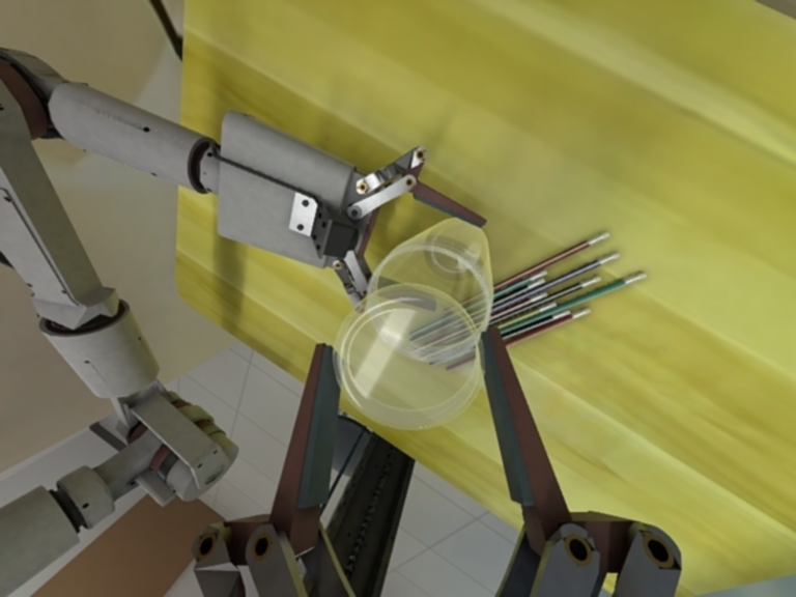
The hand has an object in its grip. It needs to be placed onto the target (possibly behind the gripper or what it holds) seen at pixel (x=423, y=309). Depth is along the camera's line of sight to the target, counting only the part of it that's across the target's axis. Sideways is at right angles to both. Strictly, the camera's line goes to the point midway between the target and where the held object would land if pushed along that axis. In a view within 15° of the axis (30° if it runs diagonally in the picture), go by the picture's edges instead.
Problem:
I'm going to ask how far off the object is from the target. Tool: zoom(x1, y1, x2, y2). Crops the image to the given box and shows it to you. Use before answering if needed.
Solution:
zoom(290, 230, 540, 480)
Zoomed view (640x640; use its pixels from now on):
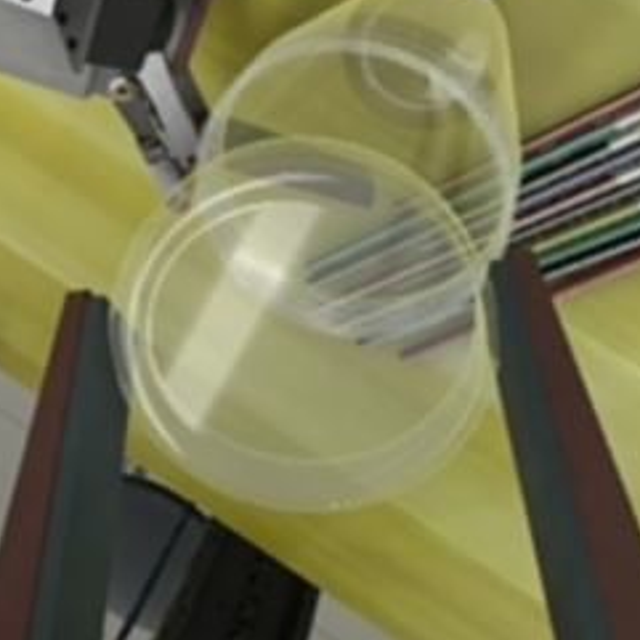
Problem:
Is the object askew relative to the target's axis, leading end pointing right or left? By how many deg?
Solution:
Left, 7.5°
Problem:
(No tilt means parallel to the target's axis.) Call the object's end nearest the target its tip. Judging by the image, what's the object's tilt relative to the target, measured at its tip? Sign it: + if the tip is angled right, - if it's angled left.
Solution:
-7.5°
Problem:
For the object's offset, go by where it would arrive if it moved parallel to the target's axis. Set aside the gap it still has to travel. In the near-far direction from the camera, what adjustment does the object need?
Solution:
Move it nearer the camera.
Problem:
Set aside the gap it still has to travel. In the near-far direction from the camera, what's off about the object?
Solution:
It's too far from the camera.
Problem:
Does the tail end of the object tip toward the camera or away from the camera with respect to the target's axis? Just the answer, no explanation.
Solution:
Toward
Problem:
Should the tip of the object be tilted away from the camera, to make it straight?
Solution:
No
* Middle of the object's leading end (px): [302, 311]
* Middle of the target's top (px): [340, 203]
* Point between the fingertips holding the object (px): [295, 257]
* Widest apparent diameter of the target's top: 329 px
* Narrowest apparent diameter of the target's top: 292 px
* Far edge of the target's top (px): [282, 320]
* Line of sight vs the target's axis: 26.5°
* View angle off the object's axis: 25.9°
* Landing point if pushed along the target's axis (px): [317, 282]
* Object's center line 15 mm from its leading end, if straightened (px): [280, 357]
